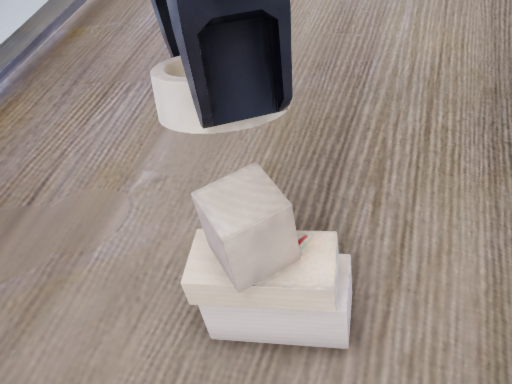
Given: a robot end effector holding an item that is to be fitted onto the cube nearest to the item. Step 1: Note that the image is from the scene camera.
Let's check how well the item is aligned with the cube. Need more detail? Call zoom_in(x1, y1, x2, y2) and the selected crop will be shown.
zoom_in(140, 50, 420, 330)
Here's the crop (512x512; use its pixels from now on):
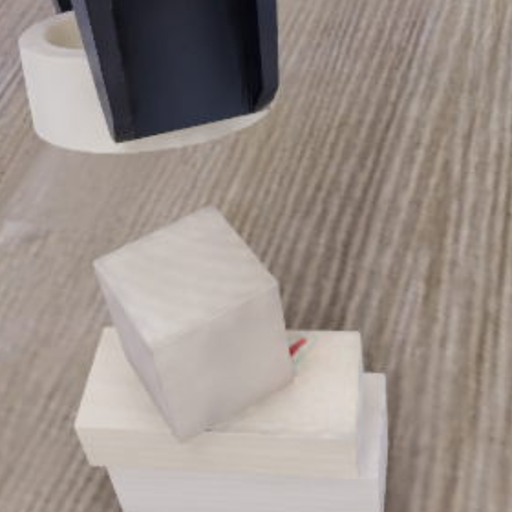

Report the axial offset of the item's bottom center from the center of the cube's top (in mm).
38.5 mm

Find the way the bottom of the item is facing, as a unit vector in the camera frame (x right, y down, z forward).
[0.10, 0.89, 0.44]

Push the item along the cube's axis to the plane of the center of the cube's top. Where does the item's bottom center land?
[193, 267]

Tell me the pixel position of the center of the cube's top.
[182, 270]

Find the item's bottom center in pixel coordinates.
[154, 110]

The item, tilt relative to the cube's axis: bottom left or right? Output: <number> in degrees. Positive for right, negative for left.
-6

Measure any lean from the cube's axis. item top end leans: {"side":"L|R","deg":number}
{"side":"R","deg":6}

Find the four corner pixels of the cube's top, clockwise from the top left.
[89, 258], [212, 200], [283, 283], [148, 350]

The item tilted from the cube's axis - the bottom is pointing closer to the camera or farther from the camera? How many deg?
Closer, 17°

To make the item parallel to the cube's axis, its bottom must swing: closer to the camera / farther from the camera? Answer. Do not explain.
Farther

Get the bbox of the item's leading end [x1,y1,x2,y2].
[35, 74, 273, 154]

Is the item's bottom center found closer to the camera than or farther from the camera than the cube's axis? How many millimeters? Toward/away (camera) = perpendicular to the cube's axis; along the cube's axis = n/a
Farther, 0.1 mm

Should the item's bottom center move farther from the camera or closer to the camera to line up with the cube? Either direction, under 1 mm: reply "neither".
neither
